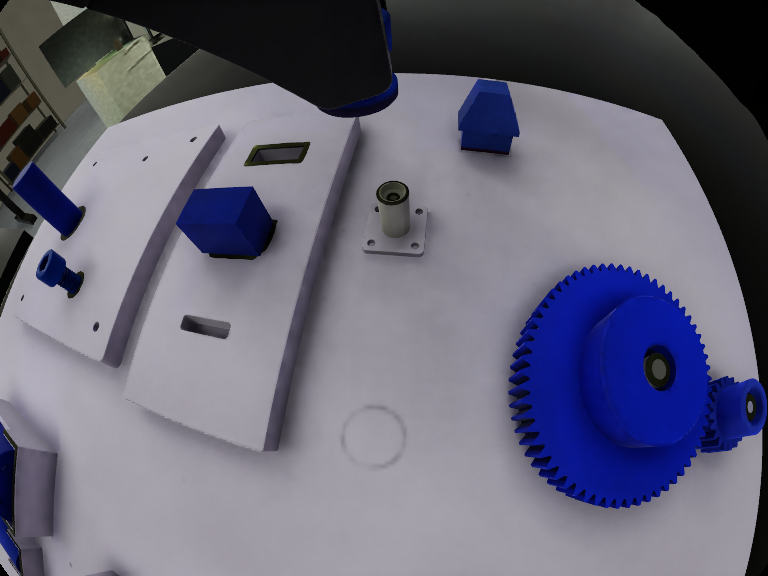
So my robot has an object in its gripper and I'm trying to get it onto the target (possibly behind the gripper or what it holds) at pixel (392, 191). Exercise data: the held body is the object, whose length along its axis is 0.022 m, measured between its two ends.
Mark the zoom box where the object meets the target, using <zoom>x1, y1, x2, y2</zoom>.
<zoom>240, 30, 500, 290</zoom>
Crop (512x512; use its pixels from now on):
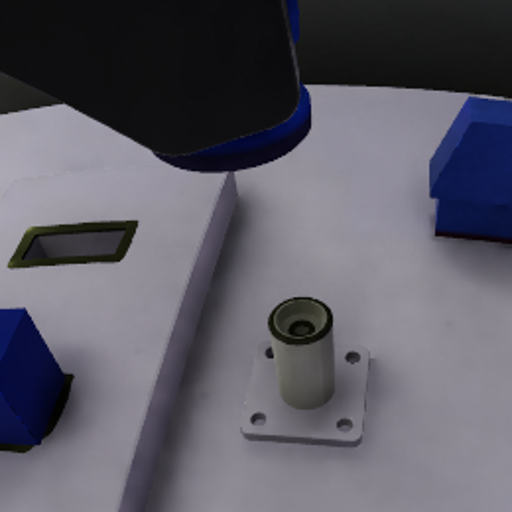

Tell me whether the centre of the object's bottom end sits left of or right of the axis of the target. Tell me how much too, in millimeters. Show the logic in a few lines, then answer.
Lower end at (229, 131), target at (300, 318)
Gap along the axis ≈ 31.8 mm
Pushed straight on, it lands at (268, 356)
Its miss has a component of 36.8 px left
Scale that way ≈ 7.96 px/mm
Offset = 36.8 / 7.96 = 4.6 mm
Final answer: 4.6 mm left

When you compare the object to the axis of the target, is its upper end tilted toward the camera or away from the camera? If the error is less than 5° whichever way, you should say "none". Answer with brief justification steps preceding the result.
Lower end at (229, 131)
10 mm back along its center line: (213, 30)
If it were straight, that would be at (212, 30)
The difference has a component of 0.4 px toward the camera
At about 4.06 px/mm, that's 0.4 / 4.06 = 0.1 mm
Its upper end leans asin(0.1 / 10) = 1° that way, so its lower end points away from the camera
Final answer: none

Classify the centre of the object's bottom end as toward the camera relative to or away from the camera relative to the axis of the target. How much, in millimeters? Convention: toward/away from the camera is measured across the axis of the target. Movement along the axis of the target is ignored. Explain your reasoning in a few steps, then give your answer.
Lower end at (229, 131), target at (300, 318)
Gap along the axis ≈ 31.8 mm
Pushed straight on, it lands at (268, 356)
Its miss has a component of 34.0 px toward the camera
Scale that way ≈ 5.86 px/mm
Offset = 34.0 / 5.86 = 5.8 mm
Final answer: 5.8 mm toward

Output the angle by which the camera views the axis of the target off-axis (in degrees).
43

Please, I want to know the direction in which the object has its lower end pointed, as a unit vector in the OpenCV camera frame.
[0.08, 0.43, 0.90]

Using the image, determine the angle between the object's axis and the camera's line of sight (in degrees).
60

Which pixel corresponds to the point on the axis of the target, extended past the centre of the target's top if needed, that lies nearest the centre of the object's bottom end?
(276, 96)

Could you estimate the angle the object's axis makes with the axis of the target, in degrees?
1

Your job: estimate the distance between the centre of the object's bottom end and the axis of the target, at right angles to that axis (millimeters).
7.4
